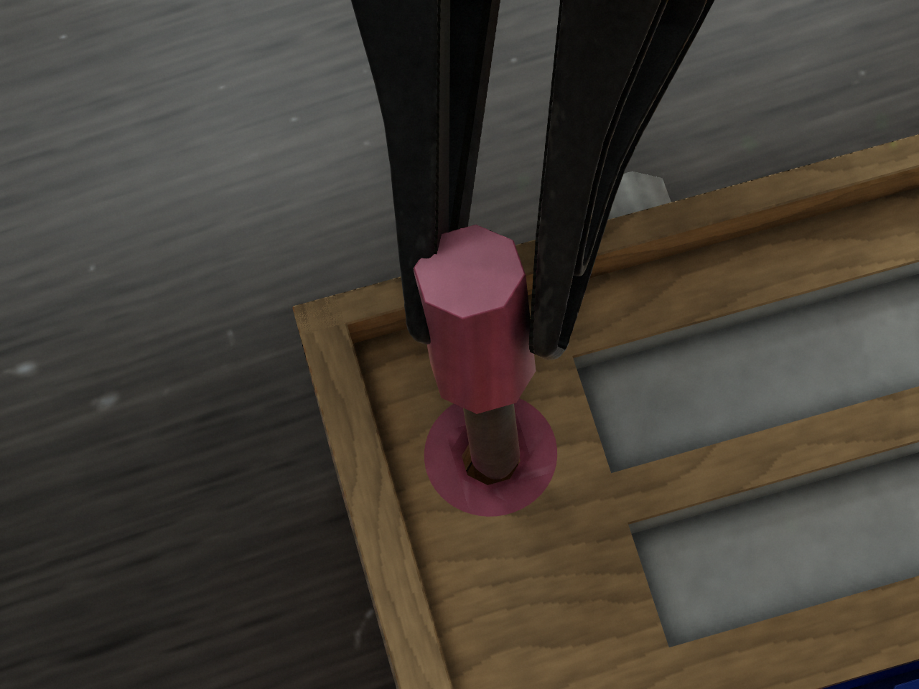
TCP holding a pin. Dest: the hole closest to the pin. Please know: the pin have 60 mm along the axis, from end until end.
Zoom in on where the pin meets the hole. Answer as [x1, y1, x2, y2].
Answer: [400, 330, 610, 540]
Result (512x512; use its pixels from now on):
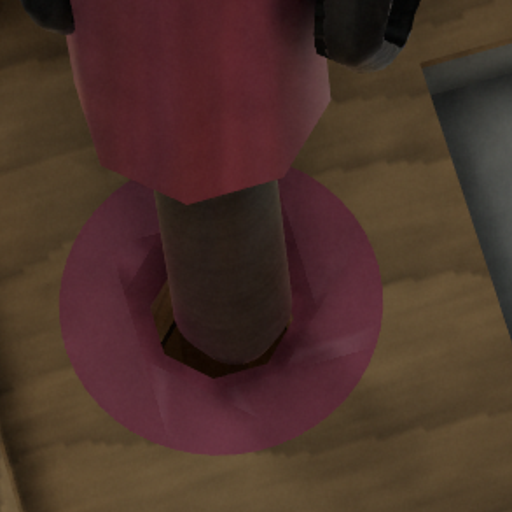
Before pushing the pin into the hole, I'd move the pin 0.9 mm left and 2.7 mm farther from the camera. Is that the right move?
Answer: Not yet. Tilt the pin's top 6° closer to the camera, pivoting on its leading end. Then make that move, and push it straight in.
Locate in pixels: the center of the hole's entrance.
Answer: (220, 302)
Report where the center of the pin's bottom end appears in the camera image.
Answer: (236, 332)
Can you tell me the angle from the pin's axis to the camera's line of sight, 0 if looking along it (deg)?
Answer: 28°
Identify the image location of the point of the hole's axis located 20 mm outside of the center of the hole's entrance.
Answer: (208, 187)
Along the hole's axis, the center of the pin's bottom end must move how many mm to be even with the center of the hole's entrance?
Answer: 1.1 mm
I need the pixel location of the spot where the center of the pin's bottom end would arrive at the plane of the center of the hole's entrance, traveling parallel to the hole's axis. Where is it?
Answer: (237, 338)
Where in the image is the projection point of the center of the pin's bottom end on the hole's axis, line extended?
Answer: (220, 296)
